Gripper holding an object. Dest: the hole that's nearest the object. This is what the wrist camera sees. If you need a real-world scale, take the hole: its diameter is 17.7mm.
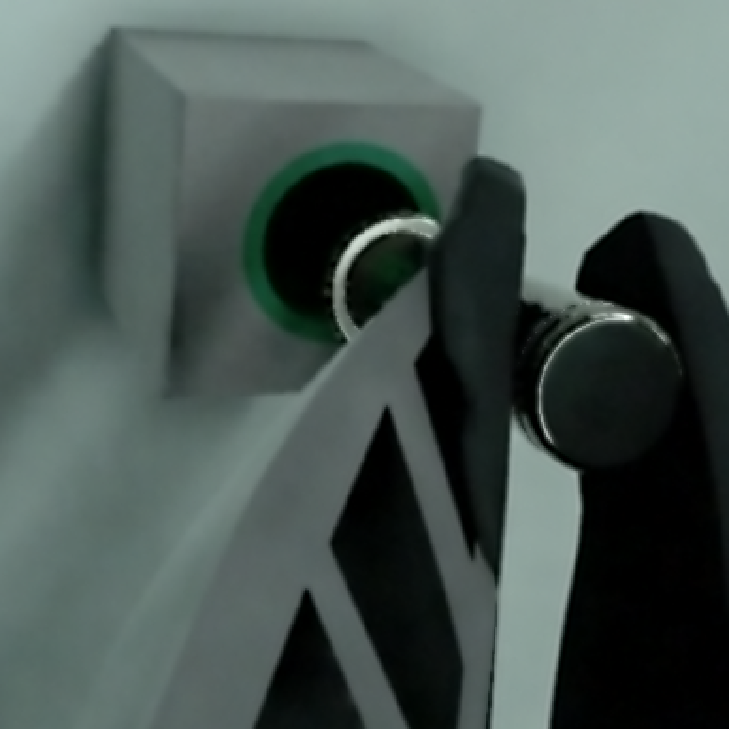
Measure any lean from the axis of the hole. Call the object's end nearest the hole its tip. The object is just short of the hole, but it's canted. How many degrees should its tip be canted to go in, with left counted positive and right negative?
+5°
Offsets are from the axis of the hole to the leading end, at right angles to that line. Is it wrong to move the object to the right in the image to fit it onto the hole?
Yes
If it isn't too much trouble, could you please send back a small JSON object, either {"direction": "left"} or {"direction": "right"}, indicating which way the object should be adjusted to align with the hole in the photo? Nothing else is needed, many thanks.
{"direction": "left"}
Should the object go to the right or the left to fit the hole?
It should go to the left.
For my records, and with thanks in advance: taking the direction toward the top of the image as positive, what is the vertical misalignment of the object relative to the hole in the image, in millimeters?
-5 mm
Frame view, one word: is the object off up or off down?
down
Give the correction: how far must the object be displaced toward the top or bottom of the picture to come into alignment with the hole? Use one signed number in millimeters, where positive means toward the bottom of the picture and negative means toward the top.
-5 mm
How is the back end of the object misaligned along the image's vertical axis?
Tilted up
